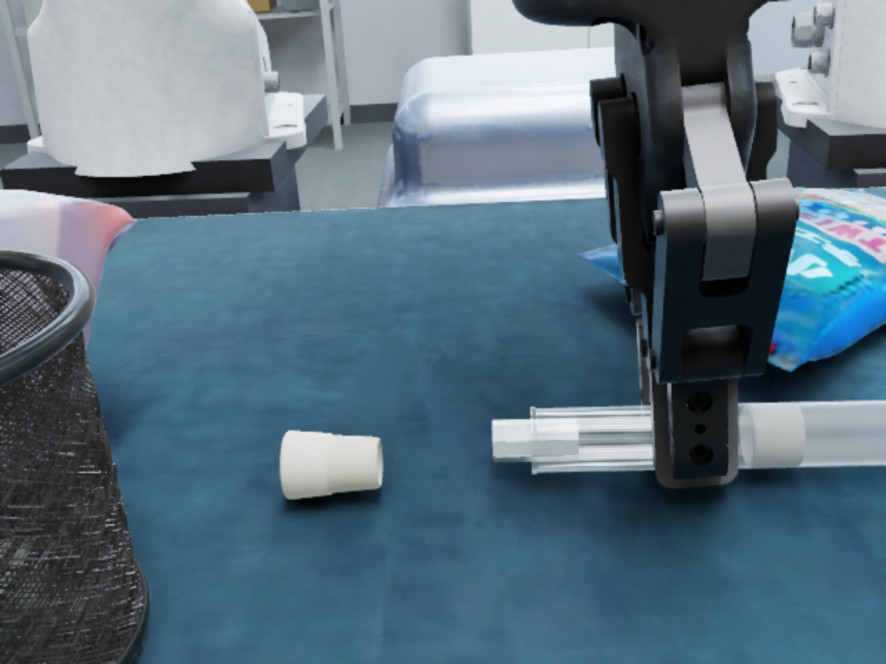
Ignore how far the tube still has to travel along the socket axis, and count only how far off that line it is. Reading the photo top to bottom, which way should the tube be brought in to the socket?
Toward the bottom
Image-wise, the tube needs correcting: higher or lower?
Lower
